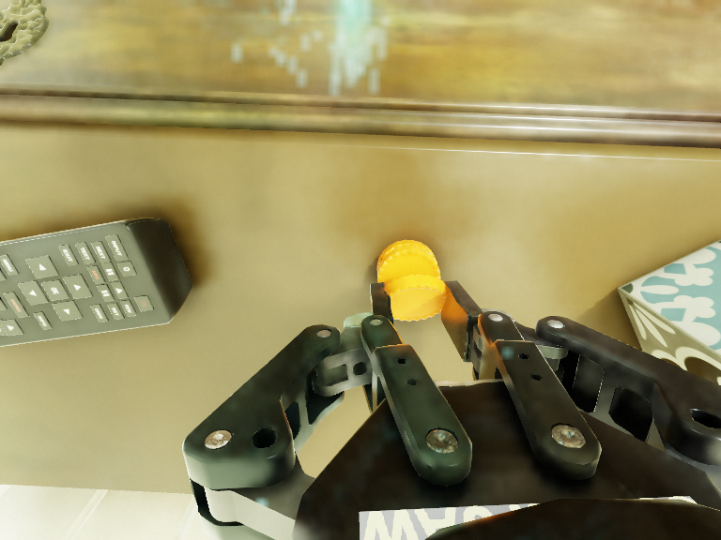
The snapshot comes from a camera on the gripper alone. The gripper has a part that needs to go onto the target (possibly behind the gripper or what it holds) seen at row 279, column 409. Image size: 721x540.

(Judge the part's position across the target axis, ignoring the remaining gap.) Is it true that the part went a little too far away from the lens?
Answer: Yes
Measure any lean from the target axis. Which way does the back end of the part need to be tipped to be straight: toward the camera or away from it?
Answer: The back end needs to be tipped toward the camera.
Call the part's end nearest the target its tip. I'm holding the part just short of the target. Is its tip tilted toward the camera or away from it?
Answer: Toward the camera.
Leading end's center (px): [413, 293]
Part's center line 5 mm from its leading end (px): [414, 302]
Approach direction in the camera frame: [0.03, -0.40, 0.92]
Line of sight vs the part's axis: 57°
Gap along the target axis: 9.5 mm
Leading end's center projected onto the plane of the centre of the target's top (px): [411, 284]
